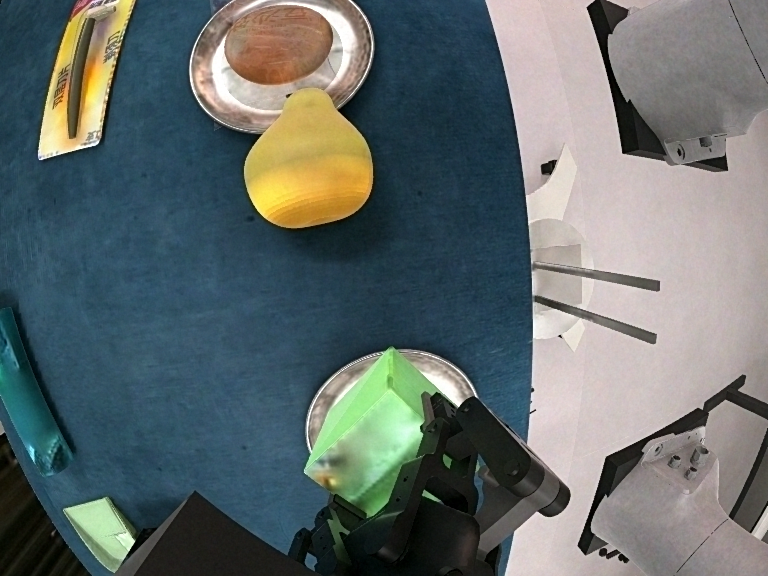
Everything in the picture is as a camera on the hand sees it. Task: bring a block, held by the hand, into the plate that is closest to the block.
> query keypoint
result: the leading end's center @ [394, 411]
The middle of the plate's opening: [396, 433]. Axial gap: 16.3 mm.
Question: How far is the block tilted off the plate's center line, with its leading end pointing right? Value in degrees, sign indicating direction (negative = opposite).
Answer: 8

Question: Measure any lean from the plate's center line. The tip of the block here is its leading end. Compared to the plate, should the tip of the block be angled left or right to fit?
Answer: Left.

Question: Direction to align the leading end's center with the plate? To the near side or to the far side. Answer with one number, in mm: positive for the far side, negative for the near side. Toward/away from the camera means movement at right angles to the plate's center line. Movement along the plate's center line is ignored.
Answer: 30

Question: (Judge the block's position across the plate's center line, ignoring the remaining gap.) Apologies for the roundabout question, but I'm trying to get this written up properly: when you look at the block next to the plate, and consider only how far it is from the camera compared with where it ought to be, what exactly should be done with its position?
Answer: Move it farther from the camera

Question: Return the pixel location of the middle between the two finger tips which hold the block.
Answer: [391, 442]

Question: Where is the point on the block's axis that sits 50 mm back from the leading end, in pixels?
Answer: [395, 453]

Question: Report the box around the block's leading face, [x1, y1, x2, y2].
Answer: [324, 345, 463, 465]

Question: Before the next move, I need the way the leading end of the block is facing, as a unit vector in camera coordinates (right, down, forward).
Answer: [0.01, -0.15, 0.99]

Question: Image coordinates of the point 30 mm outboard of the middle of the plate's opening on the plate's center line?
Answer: [403, 456]

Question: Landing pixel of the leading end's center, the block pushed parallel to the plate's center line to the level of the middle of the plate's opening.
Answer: [391, 400]

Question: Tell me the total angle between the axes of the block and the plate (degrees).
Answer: 8°
